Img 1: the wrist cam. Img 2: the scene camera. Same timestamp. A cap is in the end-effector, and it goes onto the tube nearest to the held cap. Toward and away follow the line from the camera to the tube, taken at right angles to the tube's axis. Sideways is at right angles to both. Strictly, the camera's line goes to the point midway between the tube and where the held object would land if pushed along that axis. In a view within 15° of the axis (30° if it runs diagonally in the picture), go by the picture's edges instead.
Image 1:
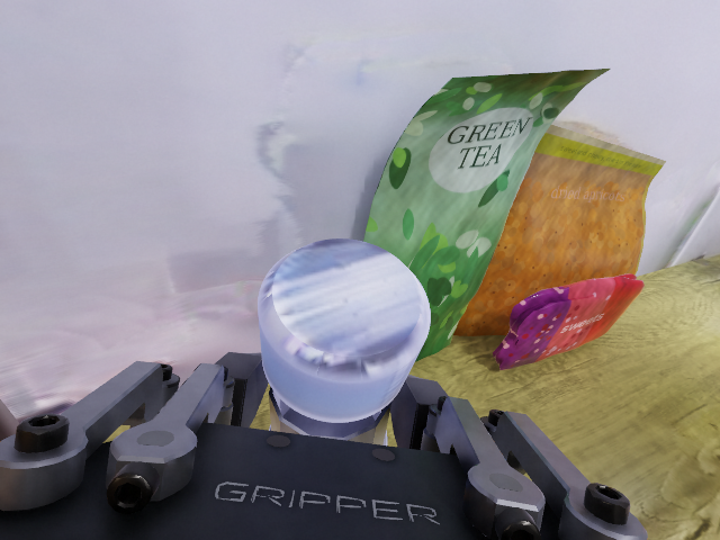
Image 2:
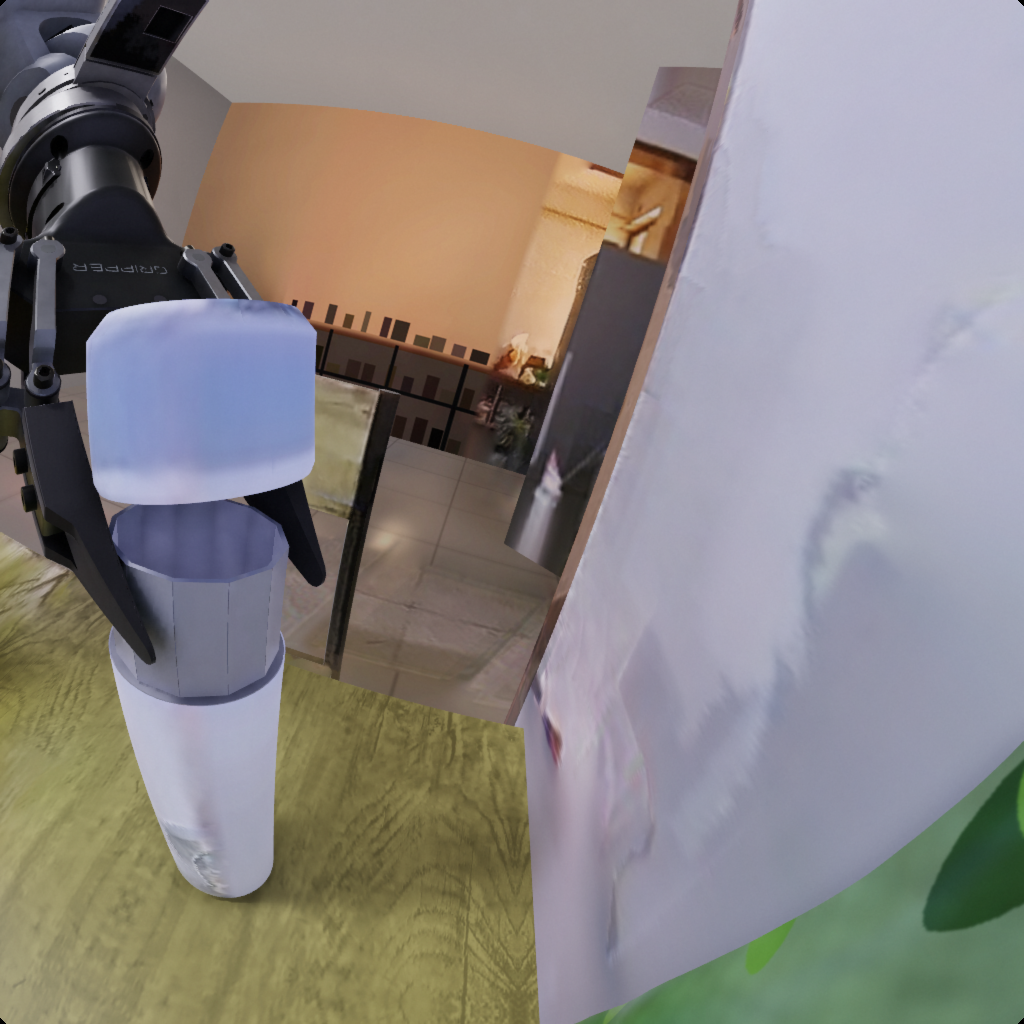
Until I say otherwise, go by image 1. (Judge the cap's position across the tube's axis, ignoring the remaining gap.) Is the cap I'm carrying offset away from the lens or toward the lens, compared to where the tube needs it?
It's offset away from the lens.
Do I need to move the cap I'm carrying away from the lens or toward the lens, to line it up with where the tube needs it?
I need to move it toward the lens.
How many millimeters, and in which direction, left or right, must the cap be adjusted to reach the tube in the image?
1 mm, left
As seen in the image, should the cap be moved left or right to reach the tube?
Left
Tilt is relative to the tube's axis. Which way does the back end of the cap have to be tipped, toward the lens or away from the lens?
Away from the lens
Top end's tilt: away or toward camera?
toward
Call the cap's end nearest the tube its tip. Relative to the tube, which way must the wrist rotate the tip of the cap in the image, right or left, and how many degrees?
Right, 4 degrees
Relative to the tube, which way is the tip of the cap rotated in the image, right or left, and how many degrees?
Left, 4 degrees
